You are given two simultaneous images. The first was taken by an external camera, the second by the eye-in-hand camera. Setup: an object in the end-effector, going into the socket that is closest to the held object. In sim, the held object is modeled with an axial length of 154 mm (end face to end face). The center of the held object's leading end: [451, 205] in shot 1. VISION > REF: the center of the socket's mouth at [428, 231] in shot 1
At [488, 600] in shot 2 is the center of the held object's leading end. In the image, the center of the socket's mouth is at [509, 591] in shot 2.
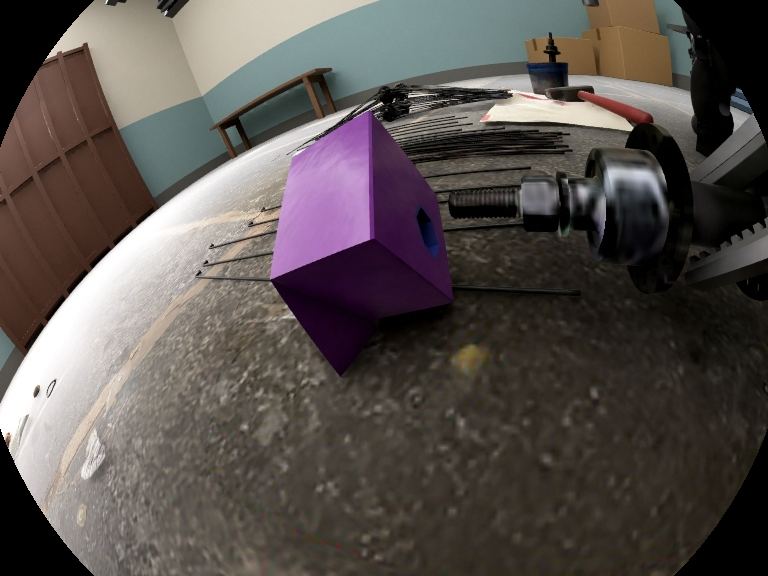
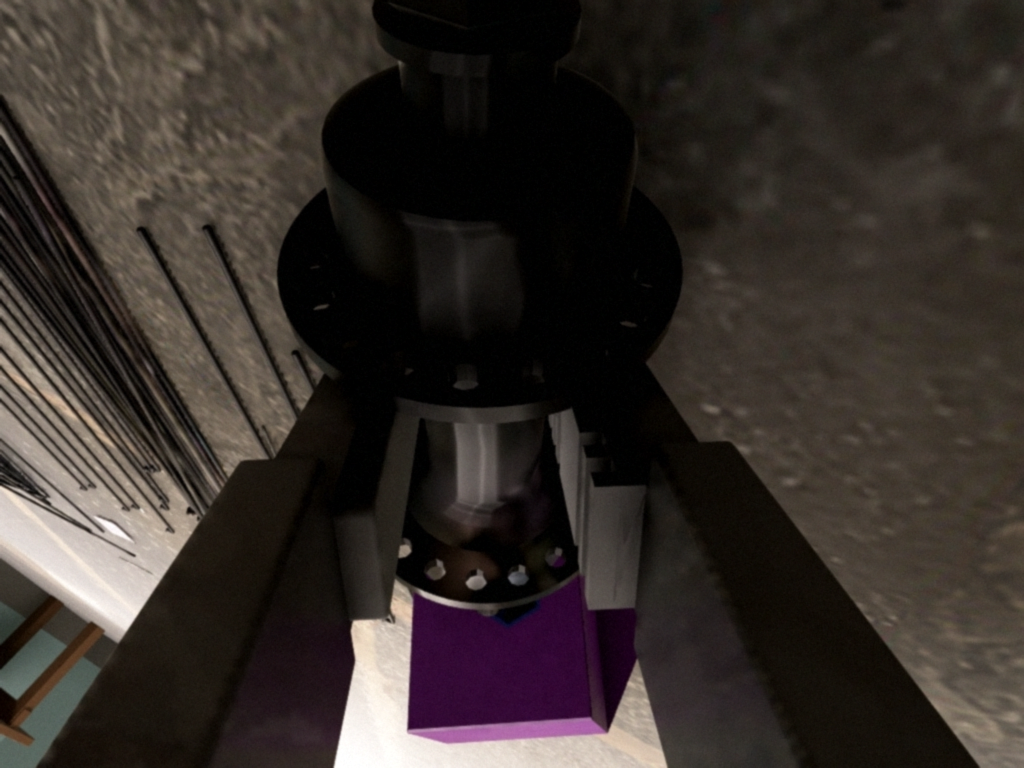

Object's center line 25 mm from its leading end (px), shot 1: [545, 203]
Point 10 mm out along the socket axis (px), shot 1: [461, 221]
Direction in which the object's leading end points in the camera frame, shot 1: [-0.88, -0.04, 0.48]
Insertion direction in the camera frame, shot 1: [-0.85, 0.23, 0.48]
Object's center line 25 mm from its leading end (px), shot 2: [487, 553]
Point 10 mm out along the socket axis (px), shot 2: [499, 579]
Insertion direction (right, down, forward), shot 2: [0.23, 0.53, 0.82]
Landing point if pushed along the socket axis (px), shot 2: [498, 610]
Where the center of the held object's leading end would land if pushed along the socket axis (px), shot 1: [420, 216]
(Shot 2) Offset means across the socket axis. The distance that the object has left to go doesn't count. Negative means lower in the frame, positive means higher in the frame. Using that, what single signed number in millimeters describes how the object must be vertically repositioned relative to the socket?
+5 mm
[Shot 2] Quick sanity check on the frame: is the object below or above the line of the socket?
Below
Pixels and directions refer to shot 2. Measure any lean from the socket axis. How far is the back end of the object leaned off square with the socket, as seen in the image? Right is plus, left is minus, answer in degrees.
14°
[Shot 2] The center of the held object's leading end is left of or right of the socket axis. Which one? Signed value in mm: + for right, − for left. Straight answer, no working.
-3
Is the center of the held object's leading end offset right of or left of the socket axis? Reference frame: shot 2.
Left
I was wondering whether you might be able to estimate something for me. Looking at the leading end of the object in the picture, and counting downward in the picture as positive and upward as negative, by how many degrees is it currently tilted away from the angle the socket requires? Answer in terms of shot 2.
+6°
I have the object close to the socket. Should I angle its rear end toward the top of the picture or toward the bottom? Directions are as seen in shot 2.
Bottom
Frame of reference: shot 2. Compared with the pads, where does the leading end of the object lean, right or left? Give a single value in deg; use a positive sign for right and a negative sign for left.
0
